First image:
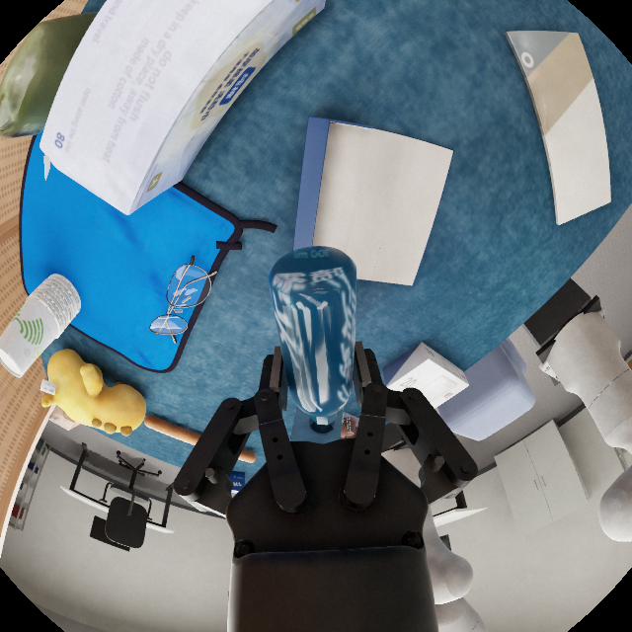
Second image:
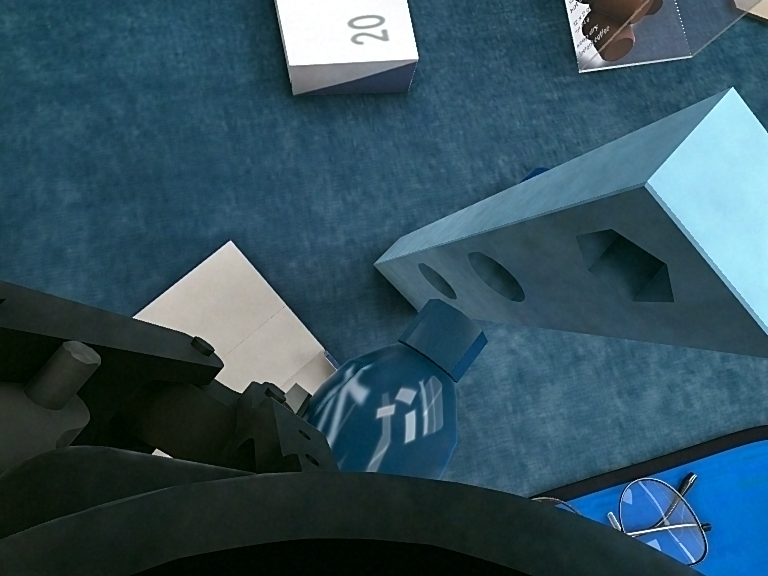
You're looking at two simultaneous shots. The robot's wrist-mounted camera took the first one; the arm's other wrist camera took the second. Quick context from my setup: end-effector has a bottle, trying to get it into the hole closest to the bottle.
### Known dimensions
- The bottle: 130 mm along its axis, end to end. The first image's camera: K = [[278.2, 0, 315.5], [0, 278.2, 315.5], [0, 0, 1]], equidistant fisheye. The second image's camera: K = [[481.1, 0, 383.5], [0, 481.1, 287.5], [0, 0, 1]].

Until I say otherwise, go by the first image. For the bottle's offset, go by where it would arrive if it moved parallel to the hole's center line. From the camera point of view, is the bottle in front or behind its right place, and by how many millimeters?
In front, 3.4 mm
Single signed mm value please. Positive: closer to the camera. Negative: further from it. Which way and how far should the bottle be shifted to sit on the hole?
-3.4
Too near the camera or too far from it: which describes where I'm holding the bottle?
Too near the camera.
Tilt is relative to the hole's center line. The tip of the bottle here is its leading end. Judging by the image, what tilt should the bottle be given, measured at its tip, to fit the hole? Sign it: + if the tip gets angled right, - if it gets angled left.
-6.0°
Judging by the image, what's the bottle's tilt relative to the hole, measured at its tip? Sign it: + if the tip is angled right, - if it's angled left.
6.0°
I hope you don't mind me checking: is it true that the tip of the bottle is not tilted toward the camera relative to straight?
Yes
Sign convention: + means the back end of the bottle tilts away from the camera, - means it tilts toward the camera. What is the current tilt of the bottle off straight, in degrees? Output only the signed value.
-1.9
